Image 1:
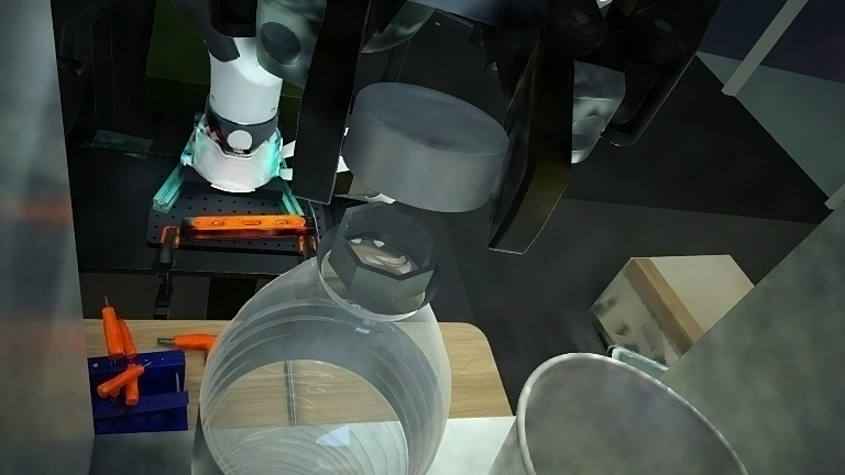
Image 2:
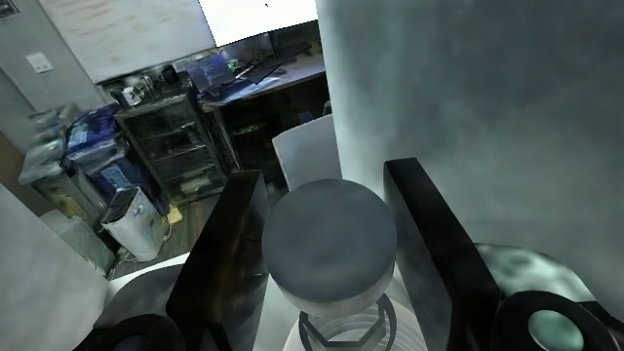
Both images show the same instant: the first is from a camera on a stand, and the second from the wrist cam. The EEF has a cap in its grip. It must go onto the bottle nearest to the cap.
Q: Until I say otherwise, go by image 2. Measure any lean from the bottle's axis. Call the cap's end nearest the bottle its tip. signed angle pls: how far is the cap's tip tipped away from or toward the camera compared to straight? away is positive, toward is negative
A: +12°
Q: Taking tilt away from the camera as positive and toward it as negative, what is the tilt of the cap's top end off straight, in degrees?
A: -12°
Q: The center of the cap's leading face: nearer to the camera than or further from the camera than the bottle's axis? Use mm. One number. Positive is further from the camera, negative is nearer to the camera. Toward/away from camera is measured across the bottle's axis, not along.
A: 2.0
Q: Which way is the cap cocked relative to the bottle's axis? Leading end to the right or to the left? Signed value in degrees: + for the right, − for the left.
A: 0
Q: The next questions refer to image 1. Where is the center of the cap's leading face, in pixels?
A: (416, 171)
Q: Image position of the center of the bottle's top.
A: (390, 238)
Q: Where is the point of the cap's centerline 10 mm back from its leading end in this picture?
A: (433, 121)
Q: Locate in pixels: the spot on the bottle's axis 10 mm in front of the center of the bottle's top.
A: (403, 203)
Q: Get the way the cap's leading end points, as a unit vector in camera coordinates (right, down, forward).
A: [-0.29, 0.81, 0.51]
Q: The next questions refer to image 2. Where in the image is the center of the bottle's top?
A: (342, 305)
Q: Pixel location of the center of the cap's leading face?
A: (332, 254)
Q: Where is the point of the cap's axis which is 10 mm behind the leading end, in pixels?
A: (327, 234)
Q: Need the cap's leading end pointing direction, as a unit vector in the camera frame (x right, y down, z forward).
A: [0.15, 0.60, 0.78]
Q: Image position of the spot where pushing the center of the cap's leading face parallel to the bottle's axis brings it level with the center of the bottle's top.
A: (342, 298)
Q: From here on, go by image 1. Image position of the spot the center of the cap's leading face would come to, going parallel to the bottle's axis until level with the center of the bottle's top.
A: (387, 244)
